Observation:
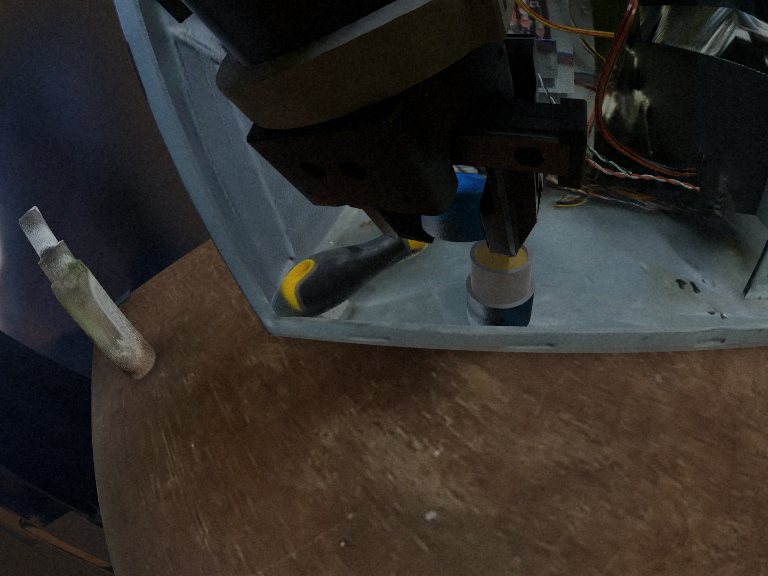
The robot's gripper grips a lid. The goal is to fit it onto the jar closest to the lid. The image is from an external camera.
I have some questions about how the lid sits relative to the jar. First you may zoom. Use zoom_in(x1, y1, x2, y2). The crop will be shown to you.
zoom_in(300, 90, 560, 350)
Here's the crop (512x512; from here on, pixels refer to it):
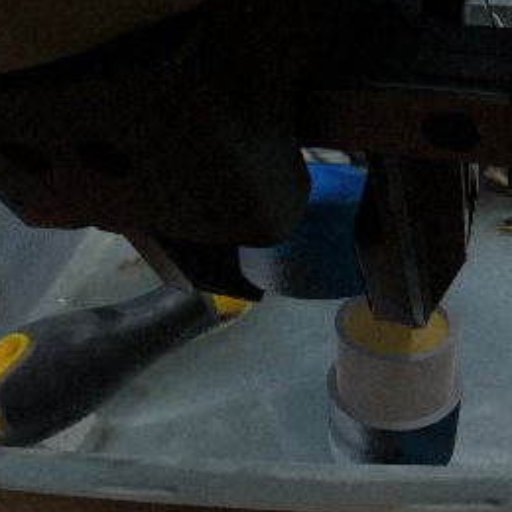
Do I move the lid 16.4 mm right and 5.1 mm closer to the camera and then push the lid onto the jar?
Not yet. Tilt the lid's tail end 3.3° left and 8.5° closer to the camera, pivoting on its lower end. Then make that move, and guide it straight on.
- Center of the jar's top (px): (396, 320)
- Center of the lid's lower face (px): (318, 266)
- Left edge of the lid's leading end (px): (240, 265)
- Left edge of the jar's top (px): (333, 321)
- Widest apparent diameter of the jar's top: 124 px
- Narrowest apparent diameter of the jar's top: 76 px
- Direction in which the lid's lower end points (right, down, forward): [0.11, 0.83, 0.55]
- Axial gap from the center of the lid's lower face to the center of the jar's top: 10.9 mm
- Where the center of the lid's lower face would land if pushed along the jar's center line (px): (321, 308)
